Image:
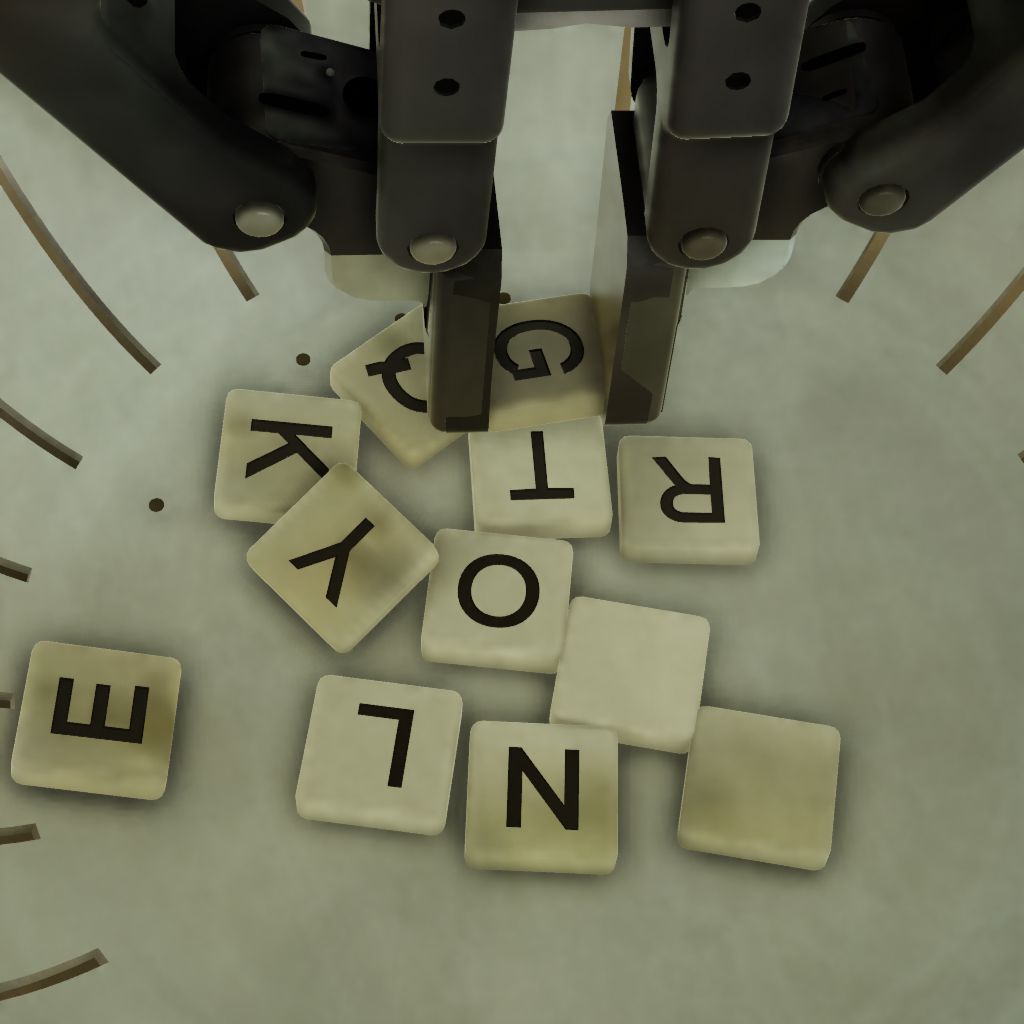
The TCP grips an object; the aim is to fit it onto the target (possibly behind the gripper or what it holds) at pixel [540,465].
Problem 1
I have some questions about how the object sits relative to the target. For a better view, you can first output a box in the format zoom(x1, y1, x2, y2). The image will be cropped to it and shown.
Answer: zoom(330, 250, 670, 590)
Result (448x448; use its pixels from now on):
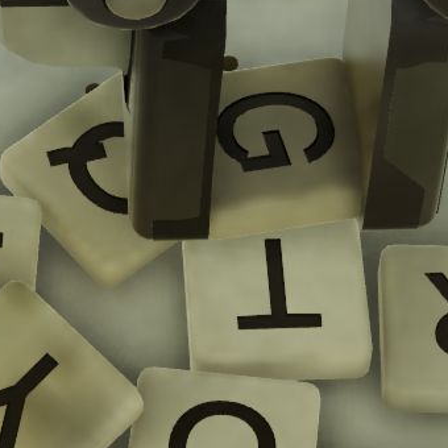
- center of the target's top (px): (277, 283)
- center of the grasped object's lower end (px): (273, 162)
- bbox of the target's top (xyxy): [181, 208, 375, 362]
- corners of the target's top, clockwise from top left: (181, 212), (358, 208), (375, 356), (191, 362)
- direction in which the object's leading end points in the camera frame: [-0.04, 0.66, 0.75]
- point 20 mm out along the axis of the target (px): (288, 167)
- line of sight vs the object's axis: 45°
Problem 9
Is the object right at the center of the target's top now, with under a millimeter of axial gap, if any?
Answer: no
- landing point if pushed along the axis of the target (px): (263, 278)
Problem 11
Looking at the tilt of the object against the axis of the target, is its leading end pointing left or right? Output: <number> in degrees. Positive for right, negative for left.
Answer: +1
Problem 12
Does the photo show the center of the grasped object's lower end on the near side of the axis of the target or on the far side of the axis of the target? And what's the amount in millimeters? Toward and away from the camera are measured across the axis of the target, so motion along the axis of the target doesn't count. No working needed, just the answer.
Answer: 0 mm
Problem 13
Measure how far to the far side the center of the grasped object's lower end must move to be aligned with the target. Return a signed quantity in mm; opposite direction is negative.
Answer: 0
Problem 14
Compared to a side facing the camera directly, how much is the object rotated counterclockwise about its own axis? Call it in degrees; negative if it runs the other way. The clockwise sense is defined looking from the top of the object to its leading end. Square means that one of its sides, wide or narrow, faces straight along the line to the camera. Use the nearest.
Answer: +17
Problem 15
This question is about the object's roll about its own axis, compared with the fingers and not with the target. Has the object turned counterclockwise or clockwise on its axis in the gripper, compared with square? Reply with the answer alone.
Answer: counterclockwise
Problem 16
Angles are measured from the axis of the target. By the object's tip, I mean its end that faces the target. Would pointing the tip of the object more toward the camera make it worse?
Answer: Yes
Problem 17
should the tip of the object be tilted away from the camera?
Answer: yes
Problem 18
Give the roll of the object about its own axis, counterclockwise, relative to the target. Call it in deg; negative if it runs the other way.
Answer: +10
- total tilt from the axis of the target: 8°
